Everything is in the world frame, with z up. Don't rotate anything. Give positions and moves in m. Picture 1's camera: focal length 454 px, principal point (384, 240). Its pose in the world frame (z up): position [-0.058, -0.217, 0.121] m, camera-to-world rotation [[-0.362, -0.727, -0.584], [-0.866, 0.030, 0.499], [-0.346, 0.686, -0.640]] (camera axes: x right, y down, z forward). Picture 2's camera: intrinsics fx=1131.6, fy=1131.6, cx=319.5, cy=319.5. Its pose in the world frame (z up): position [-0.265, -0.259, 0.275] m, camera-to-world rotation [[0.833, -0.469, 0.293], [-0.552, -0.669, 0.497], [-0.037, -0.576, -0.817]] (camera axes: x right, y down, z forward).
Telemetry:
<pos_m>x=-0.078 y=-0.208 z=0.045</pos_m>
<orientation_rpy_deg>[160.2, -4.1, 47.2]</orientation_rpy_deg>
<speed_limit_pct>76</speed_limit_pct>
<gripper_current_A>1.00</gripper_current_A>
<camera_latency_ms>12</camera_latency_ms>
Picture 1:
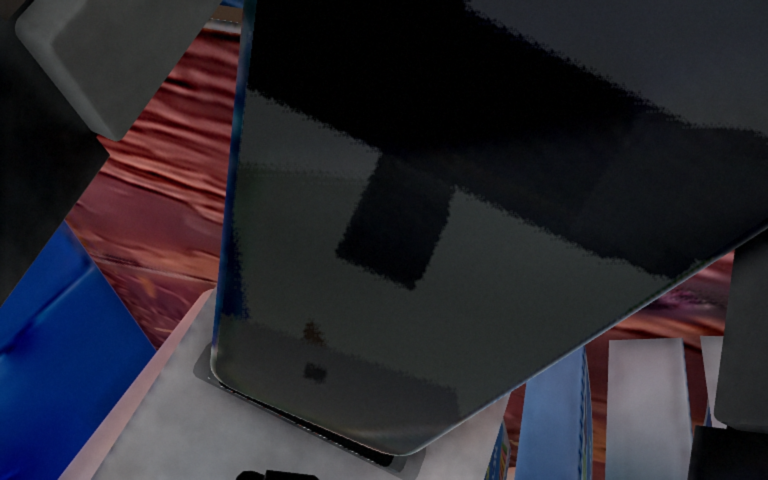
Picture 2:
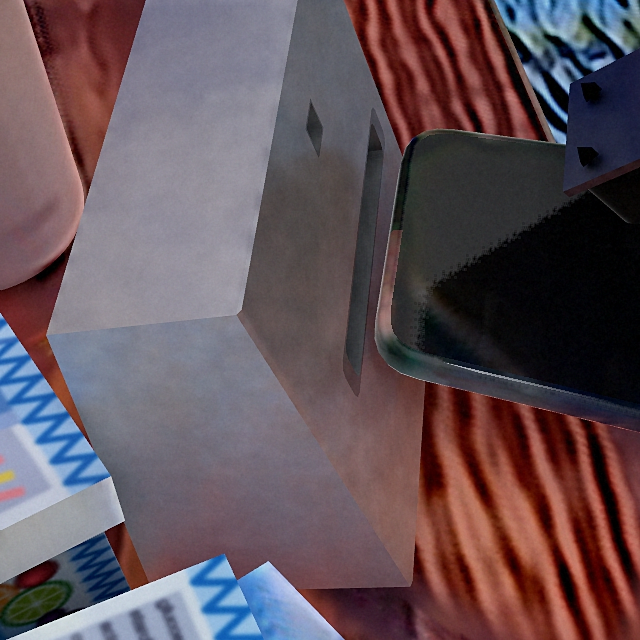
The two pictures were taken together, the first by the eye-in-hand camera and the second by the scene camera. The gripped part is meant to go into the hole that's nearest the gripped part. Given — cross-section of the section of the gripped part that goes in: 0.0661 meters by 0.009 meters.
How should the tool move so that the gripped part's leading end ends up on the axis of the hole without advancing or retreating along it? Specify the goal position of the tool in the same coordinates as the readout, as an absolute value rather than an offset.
x=-0.078 y=-0.208 z=0.045
